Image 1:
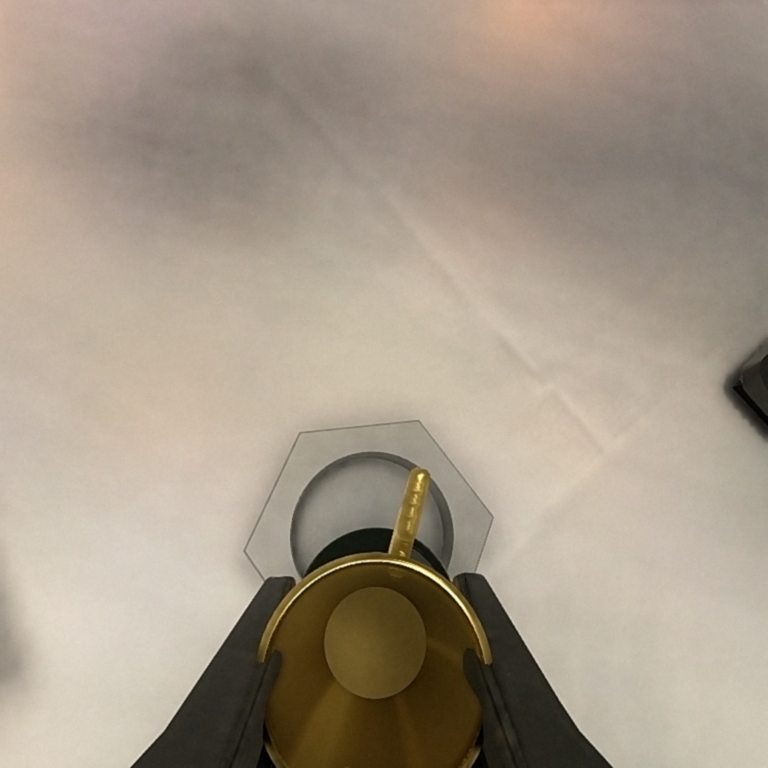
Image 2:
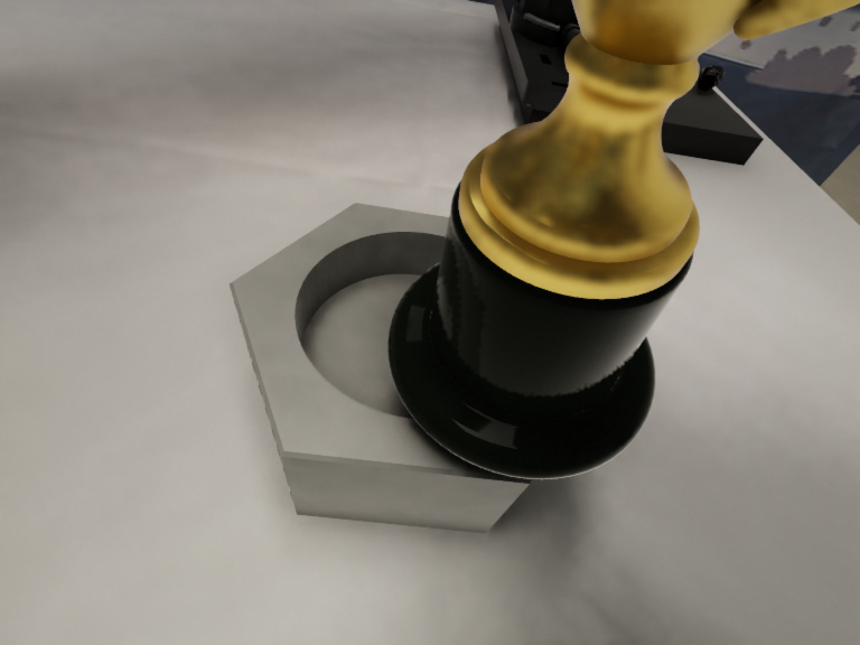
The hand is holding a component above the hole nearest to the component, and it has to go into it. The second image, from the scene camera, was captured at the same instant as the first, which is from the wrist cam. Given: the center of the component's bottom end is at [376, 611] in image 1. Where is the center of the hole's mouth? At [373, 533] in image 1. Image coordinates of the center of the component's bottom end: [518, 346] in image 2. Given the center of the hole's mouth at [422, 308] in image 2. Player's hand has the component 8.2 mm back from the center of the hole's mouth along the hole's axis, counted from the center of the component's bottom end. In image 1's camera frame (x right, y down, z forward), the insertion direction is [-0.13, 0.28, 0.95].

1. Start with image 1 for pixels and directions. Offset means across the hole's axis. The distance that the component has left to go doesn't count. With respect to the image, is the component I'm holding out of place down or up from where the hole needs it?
down
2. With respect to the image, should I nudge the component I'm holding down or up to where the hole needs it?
up
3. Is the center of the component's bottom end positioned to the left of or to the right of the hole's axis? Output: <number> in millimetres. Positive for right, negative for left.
0.0
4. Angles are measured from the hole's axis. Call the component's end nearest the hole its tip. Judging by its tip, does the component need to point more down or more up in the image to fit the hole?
up
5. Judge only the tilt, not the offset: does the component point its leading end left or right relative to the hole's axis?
Right
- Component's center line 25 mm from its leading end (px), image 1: [375, 620]
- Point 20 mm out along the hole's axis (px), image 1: [381, 532]
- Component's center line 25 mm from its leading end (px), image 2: [557, 248]
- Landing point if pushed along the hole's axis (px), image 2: [506, 371]
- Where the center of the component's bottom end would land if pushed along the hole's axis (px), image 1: [373, 608]
